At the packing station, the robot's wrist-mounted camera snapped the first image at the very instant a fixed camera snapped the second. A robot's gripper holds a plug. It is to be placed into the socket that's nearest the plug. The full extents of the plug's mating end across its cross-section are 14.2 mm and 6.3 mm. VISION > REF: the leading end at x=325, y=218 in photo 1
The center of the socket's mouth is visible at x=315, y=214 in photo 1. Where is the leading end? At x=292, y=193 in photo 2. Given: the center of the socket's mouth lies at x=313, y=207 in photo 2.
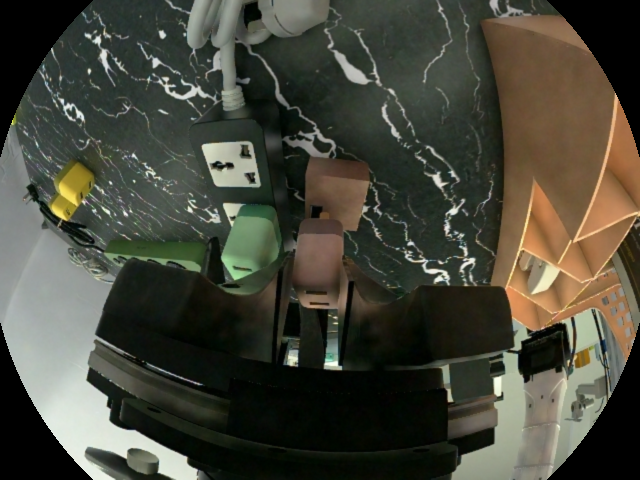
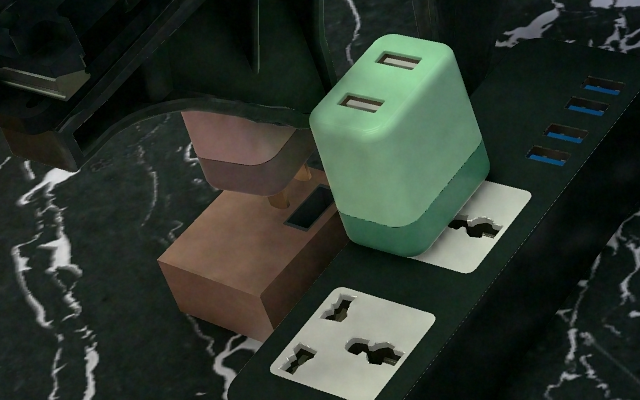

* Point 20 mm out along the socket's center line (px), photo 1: x=312, y=235
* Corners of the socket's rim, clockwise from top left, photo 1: x=310, y=206, x=321, y=207, x=320, y=222, x=310, y=221
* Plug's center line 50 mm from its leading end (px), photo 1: x=319, y=281
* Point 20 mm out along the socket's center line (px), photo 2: x=294, y=156
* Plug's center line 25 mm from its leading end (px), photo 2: x=267, y=126
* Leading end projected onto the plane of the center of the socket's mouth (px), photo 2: x=294, y=200
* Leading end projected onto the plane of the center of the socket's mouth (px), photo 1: x=325, y=215
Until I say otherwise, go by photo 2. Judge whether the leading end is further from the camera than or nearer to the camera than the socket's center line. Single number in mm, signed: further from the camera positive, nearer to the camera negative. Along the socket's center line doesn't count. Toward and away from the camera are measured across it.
5.9
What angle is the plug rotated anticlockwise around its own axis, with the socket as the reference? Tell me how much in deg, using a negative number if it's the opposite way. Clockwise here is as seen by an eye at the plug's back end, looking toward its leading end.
8
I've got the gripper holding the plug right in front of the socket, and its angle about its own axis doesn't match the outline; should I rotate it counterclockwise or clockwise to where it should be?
Rotate it 8° clockwise.
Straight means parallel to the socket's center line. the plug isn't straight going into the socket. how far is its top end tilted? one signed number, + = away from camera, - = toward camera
+2°
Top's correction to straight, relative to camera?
2° toward the camera.
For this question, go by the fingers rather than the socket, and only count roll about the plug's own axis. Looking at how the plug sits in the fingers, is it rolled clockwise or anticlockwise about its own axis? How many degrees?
Anticlockwise, 6°
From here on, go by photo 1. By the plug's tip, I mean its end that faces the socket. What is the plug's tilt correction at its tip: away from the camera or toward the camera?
The tip needs 2° away from the camera.
